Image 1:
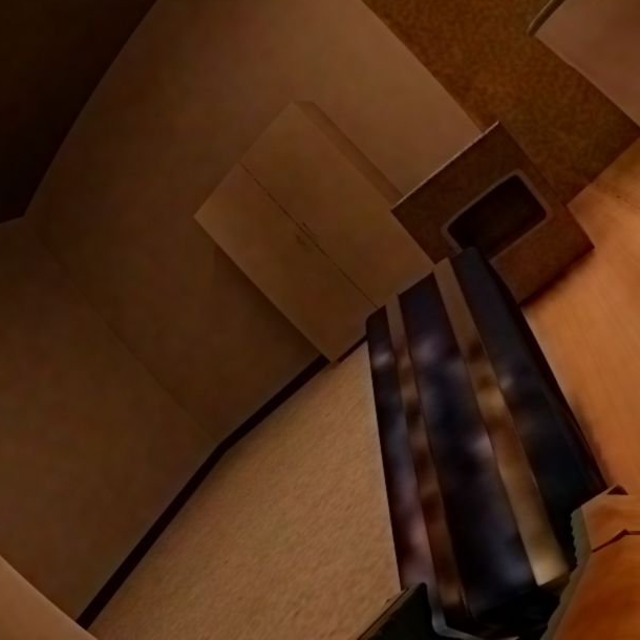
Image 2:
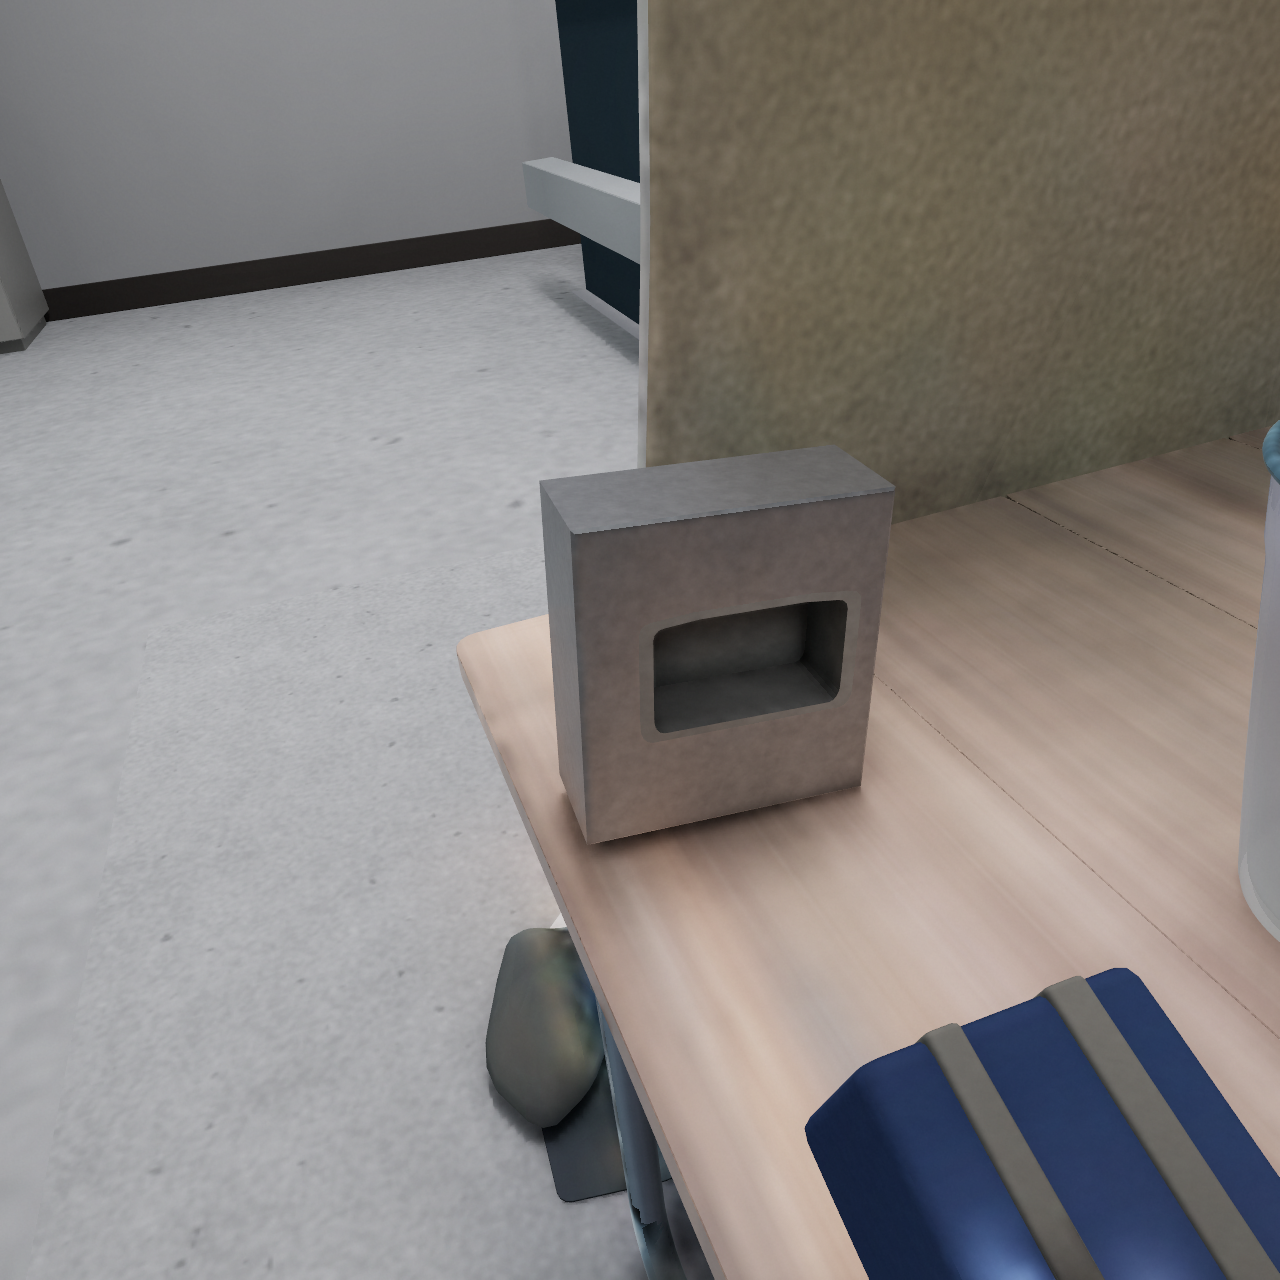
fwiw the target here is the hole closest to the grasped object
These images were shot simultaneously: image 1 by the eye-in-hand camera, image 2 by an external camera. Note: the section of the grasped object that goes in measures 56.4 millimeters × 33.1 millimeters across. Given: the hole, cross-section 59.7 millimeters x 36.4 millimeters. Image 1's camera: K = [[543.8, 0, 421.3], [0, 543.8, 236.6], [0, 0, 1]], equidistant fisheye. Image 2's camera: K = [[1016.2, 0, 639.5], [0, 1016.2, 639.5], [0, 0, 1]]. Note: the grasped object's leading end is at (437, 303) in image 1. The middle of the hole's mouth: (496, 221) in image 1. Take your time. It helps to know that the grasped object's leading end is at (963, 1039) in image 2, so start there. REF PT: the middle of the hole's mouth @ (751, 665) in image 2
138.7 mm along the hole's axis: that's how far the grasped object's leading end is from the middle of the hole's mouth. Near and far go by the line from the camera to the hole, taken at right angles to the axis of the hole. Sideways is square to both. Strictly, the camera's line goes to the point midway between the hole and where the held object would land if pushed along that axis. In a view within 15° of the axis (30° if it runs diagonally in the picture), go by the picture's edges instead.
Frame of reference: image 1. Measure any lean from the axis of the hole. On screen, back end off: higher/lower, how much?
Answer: Lower, 12.6°

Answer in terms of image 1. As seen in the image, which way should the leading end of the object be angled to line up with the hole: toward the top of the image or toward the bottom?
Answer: bottom
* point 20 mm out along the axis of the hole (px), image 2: (779, 701)
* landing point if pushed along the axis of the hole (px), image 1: (464, 227)
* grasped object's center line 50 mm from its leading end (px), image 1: (462, 382)
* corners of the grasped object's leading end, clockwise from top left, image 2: (860, 1056), (1134, 952), (1042, 1026), (795, 1124)

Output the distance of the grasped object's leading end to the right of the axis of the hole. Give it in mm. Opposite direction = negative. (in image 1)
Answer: -20.9

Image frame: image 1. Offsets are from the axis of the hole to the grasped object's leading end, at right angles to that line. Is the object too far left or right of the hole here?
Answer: left
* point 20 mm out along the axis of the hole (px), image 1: (495, 228)
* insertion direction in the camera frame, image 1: [0.16, -0.25, 0.96]
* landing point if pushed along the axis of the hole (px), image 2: (689, 647)
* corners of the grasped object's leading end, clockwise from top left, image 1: (361, 314), (470, 239), (510, 291), (407, 359)

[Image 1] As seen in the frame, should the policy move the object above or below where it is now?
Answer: Above

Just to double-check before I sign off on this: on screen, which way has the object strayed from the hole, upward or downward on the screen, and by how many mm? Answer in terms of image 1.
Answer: Downward, 5.0 mm
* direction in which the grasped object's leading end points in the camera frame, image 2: [-0.36, -0.74, 0.57]

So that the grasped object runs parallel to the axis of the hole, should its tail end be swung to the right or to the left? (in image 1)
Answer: left

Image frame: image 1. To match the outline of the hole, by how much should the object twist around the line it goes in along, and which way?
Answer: Anticlockwise, 4.9°.

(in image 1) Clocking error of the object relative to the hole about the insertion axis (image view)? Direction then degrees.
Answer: CW 4.9 deg

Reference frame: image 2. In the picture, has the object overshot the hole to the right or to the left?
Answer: It has overshot to the left.

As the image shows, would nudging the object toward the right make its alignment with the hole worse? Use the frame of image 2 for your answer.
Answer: No
